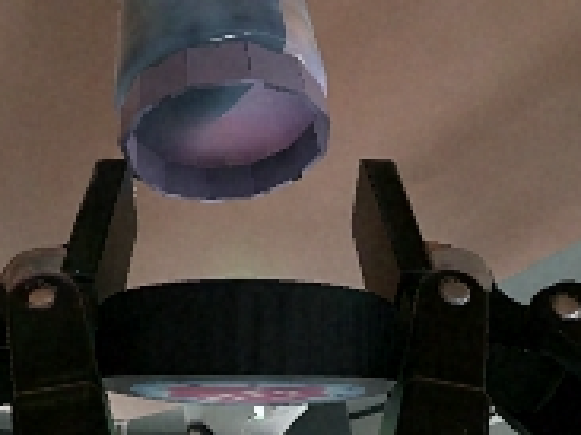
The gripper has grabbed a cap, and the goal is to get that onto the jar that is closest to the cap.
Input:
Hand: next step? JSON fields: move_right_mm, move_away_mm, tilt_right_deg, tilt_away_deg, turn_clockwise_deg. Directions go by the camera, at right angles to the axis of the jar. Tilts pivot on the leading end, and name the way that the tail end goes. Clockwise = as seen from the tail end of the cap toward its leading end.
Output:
{"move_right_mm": 0.1, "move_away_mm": 2.6, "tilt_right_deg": 7, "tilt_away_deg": -4, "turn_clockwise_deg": 0}
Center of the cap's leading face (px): [247, 320]
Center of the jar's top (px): [227, 149]
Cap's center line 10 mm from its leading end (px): [247, 375]
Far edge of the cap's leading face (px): [252, 346]
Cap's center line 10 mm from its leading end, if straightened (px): [254, 374]
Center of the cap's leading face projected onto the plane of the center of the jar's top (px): [226, 142]
